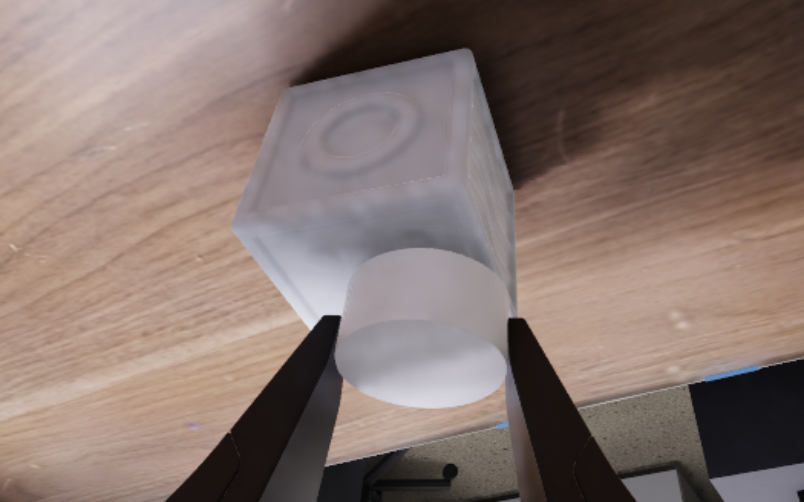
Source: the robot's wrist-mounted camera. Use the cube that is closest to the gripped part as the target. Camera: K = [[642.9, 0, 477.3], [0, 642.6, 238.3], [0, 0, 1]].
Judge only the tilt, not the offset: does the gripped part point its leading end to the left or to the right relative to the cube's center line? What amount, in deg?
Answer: right, 1 deg
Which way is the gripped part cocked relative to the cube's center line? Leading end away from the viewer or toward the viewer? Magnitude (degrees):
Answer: toward, 1 deg
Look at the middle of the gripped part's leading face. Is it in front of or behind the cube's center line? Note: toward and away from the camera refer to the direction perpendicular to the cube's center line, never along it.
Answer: in front
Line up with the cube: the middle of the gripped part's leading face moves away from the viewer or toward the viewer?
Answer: away
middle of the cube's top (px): (385, 283)
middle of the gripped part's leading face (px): (428, 299)
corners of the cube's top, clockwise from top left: (224, 226), (464, 182), (519, 331), (328, 357)
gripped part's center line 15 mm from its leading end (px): (422, 357)
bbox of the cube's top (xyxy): [224, 182, 519, 357]
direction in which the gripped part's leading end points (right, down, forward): [0.04, -0.75, 0.66]
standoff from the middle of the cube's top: 5.5 mm
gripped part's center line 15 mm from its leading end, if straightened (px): (423, 356)
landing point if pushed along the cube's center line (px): (430, 280)
